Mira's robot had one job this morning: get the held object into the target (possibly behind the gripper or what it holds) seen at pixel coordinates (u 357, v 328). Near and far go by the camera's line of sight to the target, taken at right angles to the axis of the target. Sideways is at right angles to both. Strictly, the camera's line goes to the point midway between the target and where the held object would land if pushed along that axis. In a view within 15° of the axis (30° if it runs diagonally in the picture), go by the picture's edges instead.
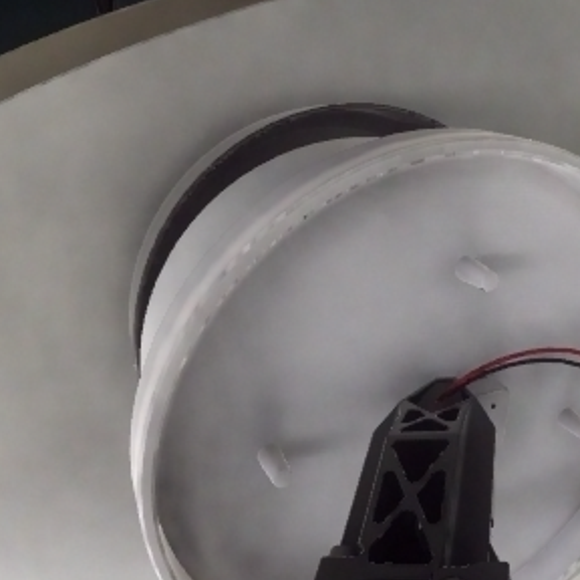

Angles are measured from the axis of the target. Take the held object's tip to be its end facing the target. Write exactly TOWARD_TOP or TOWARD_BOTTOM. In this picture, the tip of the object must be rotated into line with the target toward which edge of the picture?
TOWARD_BOTTOM

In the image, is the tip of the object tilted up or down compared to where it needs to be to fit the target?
up

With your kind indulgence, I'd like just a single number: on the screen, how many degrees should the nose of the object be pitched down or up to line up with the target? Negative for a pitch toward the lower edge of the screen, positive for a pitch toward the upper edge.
-3°

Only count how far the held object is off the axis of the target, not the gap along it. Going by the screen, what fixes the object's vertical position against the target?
Bring it higher

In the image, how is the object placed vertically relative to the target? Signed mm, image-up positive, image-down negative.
-7.4 mm

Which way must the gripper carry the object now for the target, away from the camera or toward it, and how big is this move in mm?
Away from the camera, 9.1 mm.

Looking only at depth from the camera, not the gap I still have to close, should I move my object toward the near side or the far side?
Toward the far side.
